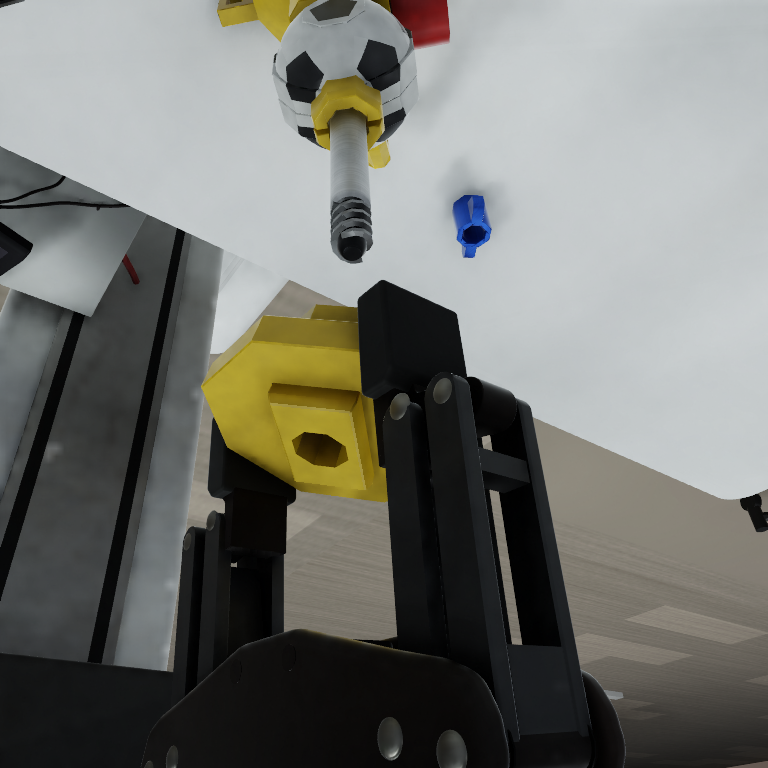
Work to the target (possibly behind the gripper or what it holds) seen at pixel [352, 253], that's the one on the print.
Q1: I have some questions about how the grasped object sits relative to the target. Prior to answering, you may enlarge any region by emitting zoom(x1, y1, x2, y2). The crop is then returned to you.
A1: zoom(180, 160, 480, 460)
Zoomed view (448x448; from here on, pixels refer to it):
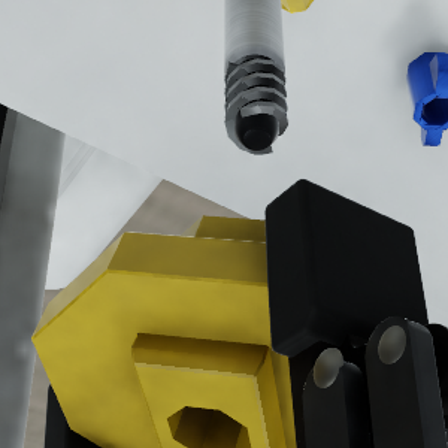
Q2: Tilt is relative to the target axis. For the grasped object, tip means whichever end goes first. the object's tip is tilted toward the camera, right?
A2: no
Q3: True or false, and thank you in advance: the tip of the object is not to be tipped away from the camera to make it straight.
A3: True
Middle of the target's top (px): x=257, y=139
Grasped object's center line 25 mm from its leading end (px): x=212, y=424
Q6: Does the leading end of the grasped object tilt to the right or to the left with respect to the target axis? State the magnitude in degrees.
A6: Right, 14.6°
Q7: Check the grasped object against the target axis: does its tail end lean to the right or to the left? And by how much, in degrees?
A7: Left, 14.6°
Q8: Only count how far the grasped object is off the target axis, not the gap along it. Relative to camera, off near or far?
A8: Far
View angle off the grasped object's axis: 48.2°
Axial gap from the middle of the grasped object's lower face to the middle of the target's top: 25.2 mm
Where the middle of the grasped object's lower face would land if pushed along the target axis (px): x=253, y=169
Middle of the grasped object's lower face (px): x=256, y=288
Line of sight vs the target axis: 41.8°
